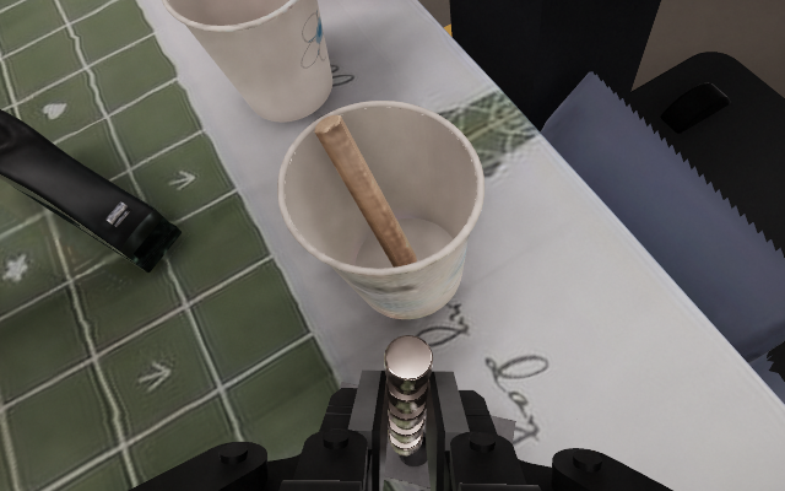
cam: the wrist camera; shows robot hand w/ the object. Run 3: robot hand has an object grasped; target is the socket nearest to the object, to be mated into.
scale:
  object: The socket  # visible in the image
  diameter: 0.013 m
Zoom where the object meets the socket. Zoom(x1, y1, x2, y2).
zoom(330, 360, 460, 490)
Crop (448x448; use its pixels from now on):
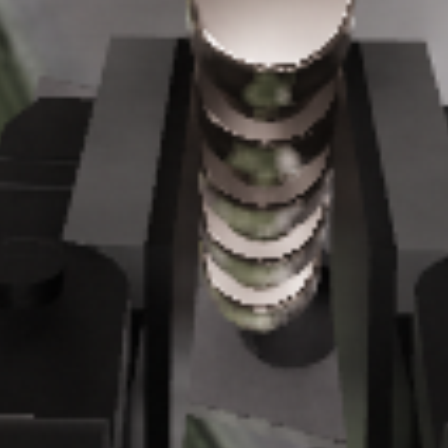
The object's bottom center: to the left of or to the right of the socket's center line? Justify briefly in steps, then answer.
Bottom at (258, 292), socket at (290, 303)
Gap along the axis ≈ 10.5 mm
Pushed straight in, it lands at (271, 304)
Its miss has a component of 19.7 px to the left
Scale that way ≈ 9.39 px/mm
Offset = 19.7 / 9.39 = 2.1 mm
Final answer: left
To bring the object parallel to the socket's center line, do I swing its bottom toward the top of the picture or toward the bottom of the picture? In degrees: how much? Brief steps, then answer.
Bottom at (258, 292)
50 mm back along its center line: (265, 130)
If it were straight, that would be at (181, 210)
The difference has a component of 80.1 px toward the top of the picture
At about 12.85 px/mm, that's 80.1 / 12.85 = 6.2 mm
Its tail end leans asin(6.2 / 50) = 7° that way, so its bottom points toward the bottom of the picture
Final answer: 7° up
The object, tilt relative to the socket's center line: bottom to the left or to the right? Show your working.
Bottom at (258, 292)
50 mm back along its center line: (265, 130)
If it were straight, that would be at (181, 210)
The difference has a component of 83.0 px to the right
At about 12.45 px/mm, that's 83.0 / 12.45 = 6.7 mm
Its tail end leans asin(6.7 / 50) = 8° that way, so its bottom points to the left
Final answer: left
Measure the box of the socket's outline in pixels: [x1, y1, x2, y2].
[230, 239, 352, 368]
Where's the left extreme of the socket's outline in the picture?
(229, 304)
